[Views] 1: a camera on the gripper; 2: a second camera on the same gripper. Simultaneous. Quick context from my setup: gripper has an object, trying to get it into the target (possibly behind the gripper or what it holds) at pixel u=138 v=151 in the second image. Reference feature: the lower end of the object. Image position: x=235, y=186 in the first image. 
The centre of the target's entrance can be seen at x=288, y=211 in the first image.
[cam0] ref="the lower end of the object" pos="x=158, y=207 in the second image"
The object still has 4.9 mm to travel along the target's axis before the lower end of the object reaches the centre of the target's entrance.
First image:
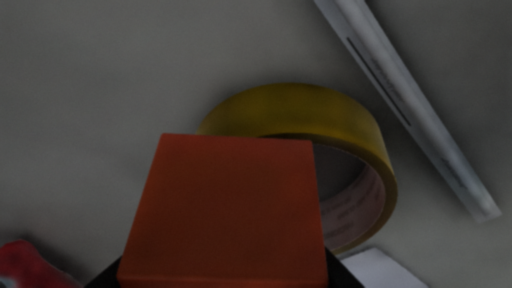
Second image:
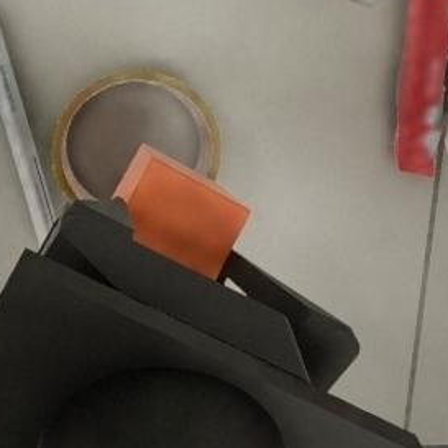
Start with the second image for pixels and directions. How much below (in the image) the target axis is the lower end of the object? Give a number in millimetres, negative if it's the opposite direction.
27.9
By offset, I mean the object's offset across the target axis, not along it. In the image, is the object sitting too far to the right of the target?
Yes
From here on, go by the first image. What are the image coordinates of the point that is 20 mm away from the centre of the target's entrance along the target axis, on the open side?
x=292, y=254
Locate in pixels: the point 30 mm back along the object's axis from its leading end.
x=230, y=261
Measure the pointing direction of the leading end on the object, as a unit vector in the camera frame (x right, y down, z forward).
[0.00, -0.68, 0.73]
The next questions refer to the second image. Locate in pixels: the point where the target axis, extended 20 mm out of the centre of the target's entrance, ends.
x=140, y=157
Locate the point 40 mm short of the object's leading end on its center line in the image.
x=169, y=231
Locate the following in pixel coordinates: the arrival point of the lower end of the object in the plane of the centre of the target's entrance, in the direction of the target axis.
x=157, y=204
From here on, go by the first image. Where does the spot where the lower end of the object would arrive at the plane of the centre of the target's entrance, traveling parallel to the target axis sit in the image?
x=235, y=176
